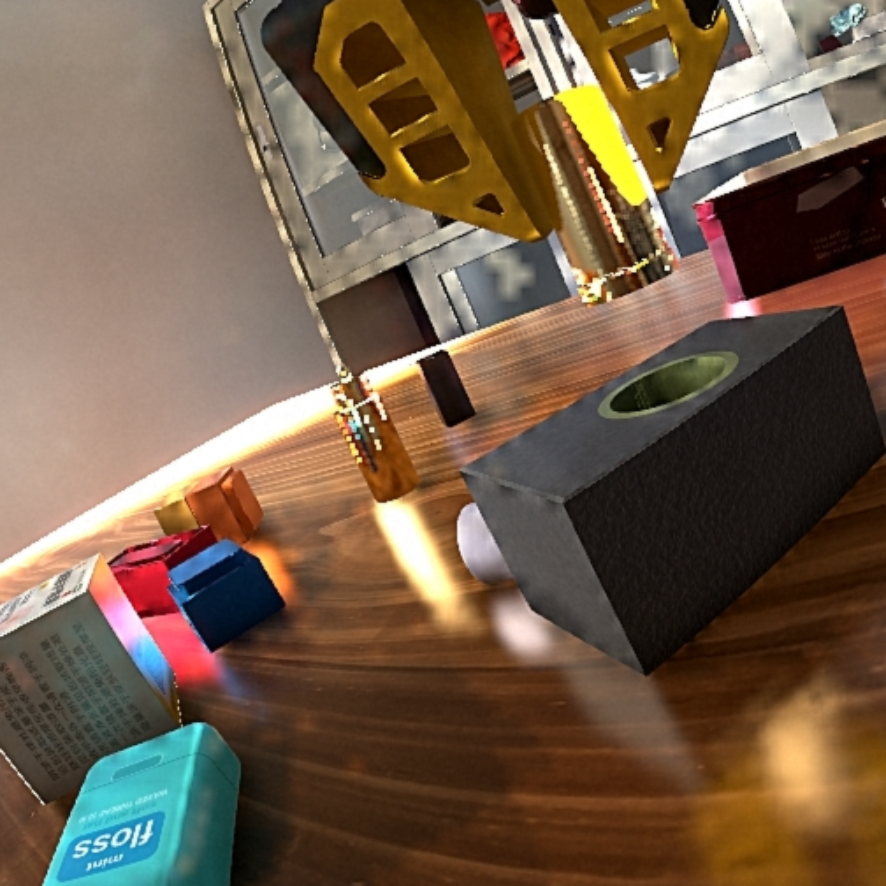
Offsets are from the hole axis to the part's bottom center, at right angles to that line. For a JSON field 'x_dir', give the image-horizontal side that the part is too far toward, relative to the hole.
right
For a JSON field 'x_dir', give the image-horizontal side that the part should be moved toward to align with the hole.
left
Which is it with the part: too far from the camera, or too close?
Too far from the camera, 3.5 mm.
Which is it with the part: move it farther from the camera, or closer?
Move it closer to the camera, 3.5 mm.
